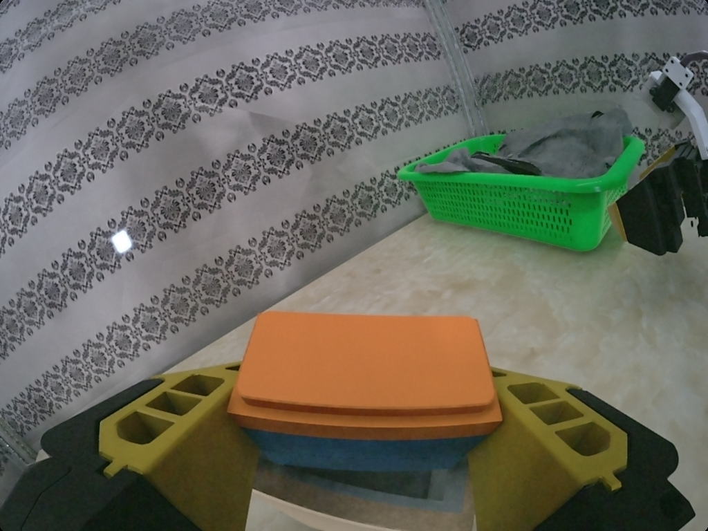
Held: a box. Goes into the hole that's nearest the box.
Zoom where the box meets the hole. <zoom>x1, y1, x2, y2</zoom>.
<zoom>190, 151, 570, 531</zoom>
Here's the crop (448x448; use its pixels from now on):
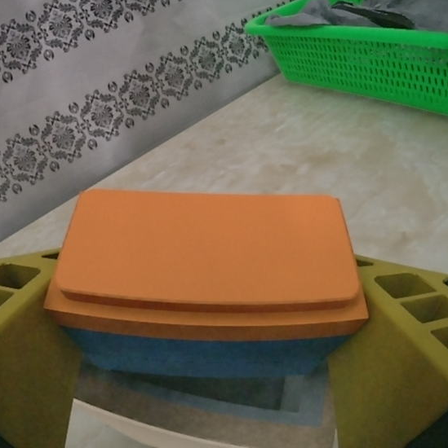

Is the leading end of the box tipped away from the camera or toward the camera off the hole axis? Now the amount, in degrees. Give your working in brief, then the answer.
Leading end at (204, 330)
50 mm back along its center line: (208, 249)
If it were straight, that would be at (211, 250)
The difference has a component of 0.9 px away from the camera
At about 4.13 px/mm, that's 0.9 / 4.13 = 0.2 mm
Its back end leans asin(0.2 / 50) = 0° that way
So: 0 degrees

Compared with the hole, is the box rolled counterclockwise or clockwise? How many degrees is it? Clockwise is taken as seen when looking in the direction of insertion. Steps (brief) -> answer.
Across its leading end, its midline runs from (106, 322) to (303, 328)
Matched to the hole, that would run from (111, 305) to (303, 347)
So it's rolled about 12° counterclockwise
So: Counterclockwise, 12 degrees

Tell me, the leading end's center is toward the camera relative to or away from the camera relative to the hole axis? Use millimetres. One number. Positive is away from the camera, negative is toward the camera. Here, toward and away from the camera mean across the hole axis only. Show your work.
Leading end at (204, 330), hole at (203, 343)
Gap along the axis ≈ 4.4 mm
Pushed straight in, it lands at (204, 334)
Its miss has a component of 8.7 px away from the camera
Scale that way ≈ 2.78 px/mm
Offset = 8.7 / 2.78 = 3.1 mm
So: +3.1

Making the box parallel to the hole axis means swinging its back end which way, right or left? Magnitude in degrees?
Right, 1 degree

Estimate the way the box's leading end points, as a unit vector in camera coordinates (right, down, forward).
[0.01, 0.77, 0.63]

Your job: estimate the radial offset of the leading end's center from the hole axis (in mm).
3.1 mm
